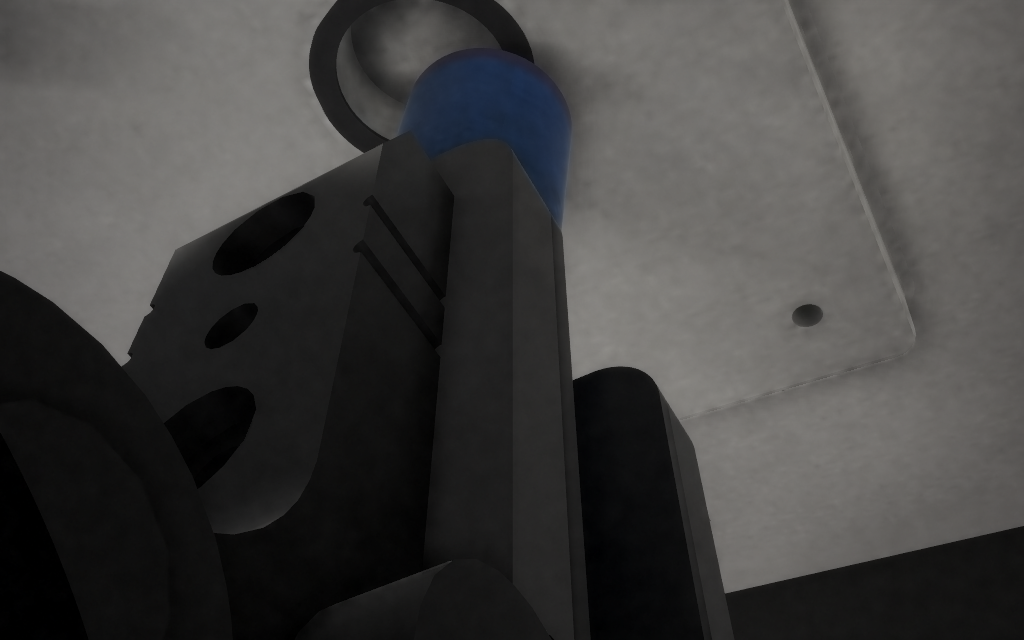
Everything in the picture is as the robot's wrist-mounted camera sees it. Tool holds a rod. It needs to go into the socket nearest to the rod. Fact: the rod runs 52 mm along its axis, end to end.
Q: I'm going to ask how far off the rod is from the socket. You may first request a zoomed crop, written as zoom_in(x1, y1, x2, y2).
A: zoom_in(200, 0, 690, 490)
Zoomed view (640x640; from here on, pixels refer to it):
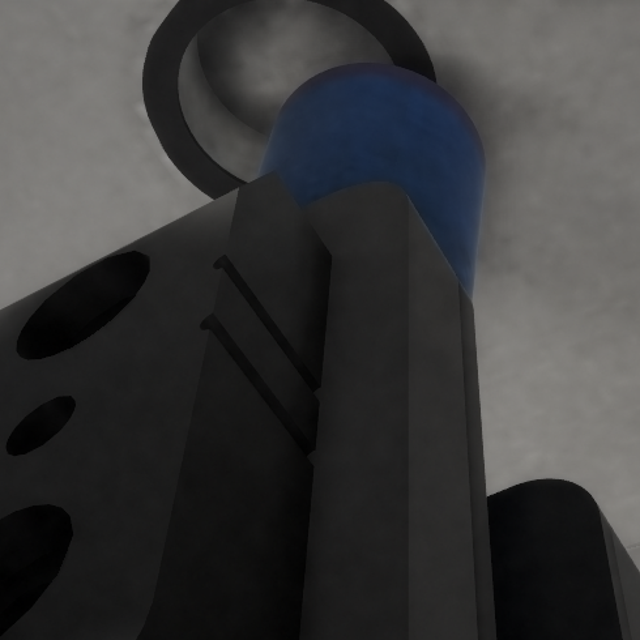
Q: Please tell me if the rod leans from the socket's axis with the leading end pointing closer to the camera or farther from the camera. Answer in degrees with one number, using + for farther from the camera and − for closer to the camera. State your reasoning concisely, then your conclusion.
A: If it were straight, the rod would be seen about 32° from end-on
It's seen about 32° from end-on
Its rear end leans 32 - 32 = 0°
Answer: 0
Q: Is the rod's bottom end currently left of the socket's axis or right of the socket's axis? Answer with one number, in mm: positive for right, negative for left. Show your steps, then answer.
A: Leading end at (379,160), socket at (290,101)
Gap along the axis ≈ 4.8 mm
Pushed straight in, it lands at (385,127)
Its miss has a component of 98.5 px right
Scale that way ≈ 13.35 px/mm
Offset = 98.5 / 13.35 = 7.4 mm
Answer: 7.4
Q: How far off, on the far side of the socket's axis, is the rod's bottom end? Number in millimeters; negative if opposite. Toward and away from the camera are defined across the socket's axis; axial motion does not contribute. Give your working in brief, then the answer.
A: Leading end at (379,160), socket at (290,101)
Gap along the axis ≈ 4.8 mm
Pushed straight in, it lands at (385,127)
Its miss has a component of 0.1 px farther from the camera
Scale that way ≈ 11.71 px/mm
Offset = 0.1 / 11.71 = 0.0 mm
Answer: 0.0
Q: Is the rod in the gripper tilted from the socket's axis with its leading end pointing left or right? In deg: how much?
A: right, 1°
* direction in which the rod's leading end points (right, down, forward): [0.10, -0.66, 0.74]
